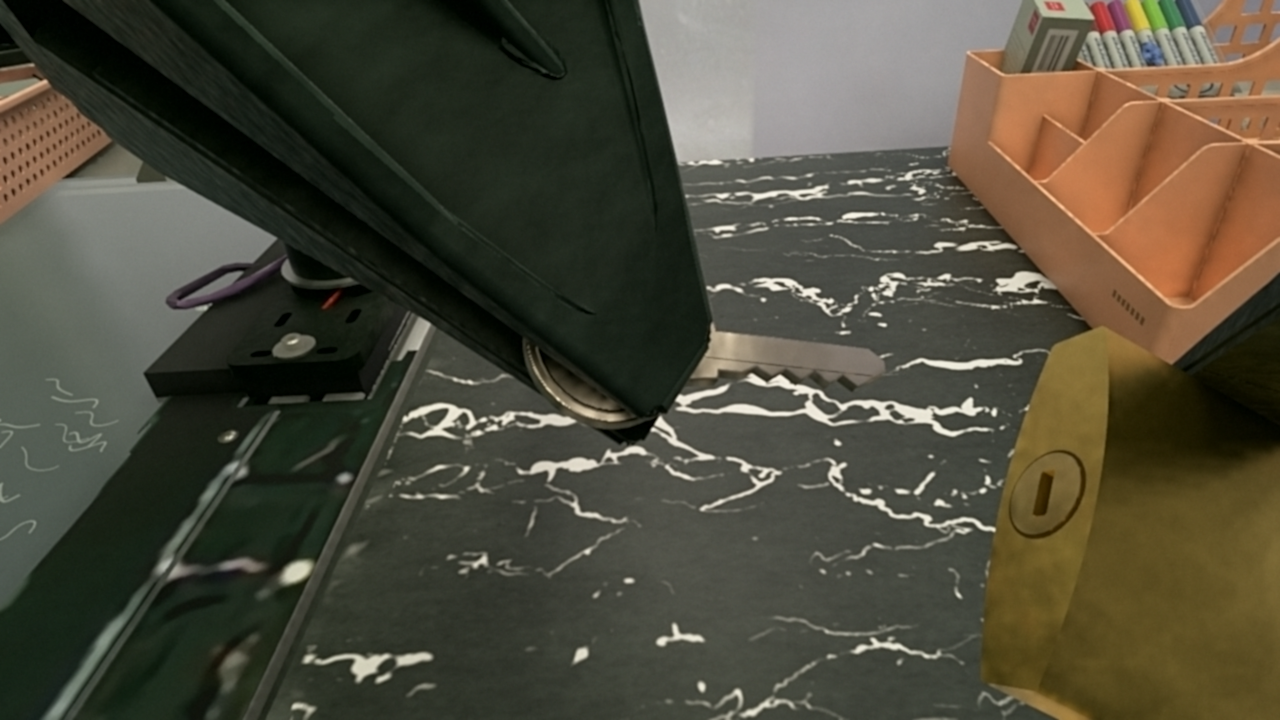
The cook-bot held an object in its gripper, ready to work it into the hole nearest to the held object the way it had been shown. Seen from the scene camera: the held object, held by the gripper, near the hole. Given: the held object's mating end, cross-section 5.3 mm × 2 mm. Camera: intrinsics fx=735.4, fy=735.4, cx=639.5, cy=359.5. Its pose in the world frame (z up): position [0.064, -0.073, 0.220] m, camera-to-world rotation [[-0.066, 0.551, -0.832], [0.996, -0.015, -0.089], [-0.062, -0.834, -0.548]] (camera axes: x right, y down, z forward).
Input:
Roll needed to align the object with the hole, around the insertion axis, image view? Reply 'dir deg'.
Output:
cw 12

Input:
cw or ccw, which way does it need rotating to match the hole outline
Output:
cw

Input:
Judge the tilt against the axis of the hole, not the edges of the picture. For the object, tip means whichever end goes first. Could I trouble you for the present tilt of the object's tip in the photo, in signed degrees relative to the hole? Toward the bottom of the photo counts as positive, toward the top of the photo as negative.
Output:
-19°

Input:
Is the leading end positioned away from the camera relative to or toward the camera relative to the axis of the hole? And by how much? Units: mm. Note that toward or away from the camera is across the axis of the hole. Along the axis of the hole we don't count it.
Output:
toward, 0.9 mm

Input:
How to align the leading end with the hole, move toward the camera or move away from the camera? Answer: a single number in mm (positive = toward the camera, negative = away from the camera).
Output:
-0.9

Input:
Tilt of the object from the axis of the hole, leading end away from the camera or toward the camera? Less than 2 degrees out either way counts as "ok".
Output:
away

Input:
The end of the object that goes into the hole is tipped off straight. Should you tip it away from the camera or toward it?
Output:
toward

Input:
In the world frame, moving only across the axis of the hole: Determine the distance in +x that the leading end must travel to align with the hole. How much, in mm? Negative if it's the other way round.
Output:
1.0

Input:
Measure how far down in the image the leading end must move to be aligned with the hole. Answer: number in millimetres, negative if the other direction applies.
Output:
4.3

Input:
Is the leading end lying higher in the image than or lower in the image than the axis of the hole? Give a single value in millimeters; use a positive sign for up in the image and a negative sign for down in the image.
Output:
4.3

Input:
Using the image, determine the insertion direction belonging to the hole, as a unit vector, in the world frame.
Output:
[0.10, 0.87, -0.49]

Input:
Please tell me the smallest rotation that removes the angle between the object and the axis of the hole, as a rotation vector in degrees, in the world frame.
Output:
[-13, -7, -15]

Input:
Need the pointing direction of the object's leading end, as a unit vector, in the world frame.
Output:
[-0.20, 0.94, -0.27]

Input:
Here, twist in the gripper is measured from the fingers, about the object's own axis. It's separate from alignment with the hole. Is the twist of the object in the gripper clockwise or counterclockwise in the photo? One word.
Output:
counterclockwise

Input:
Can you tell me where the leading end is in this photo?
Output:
(881, 368)

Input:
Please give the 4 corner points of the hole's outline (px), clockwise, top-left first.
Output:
(1040, 471), (1055, 468), (1047, 515), (1032, 517)

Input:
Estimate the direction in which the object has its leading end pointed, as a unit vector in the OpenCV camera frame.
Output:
[0.97, 0.10, 0.23]

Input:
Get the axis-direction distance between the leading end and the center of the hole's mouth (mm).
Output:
26.4 mm

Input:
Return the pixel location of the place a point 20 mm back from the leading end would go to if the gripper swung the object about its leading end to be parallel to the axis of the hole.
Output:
(732, 290)

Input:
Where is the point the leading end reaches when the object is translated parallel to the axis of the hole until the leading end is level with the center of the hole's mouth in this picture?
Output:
(1066, 465)
